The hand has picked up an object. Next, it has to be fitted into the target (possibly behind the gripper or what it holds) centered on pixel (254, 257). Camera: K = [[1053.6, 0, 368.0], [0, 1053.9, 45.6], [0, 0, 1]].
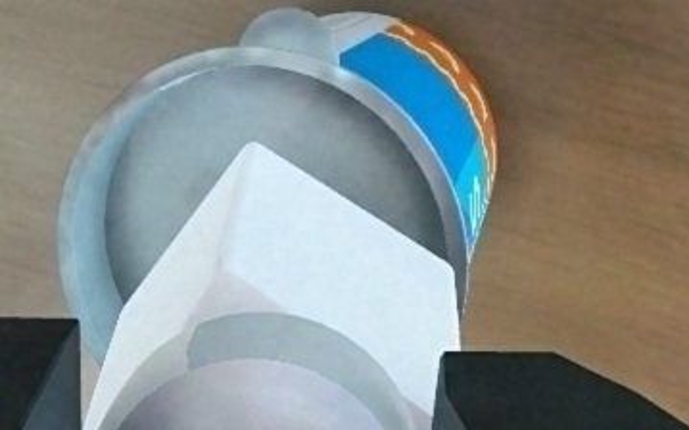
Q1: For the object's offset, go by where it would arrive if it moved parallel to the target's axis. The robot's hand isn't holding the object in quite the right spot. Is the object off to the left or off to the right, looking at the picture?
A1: It's off to the right.

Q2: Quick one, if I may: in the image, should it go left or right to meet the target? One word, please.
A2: left

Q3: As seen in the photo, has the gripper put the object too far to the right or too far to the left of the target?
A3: It has put it too far to the right.

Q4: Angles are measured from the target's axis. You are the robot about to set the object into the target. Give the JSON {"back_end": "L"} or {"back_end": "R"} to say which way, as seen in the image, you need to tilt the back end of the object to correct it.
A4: {"back_end": "L"}

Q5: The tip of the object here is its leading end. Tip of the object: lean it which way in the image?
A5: Right

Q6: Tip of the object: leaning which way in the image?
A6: Left

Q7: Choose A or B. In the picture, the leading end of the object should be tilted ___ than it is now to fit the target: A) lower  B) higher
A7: B

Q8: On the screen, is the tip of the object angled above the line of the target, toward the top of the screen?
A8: No

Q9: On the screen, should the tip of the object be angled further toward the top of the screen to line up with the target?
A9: Yes

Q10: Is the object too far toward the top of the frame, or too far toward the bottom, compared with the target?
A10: Too far toward the bottom
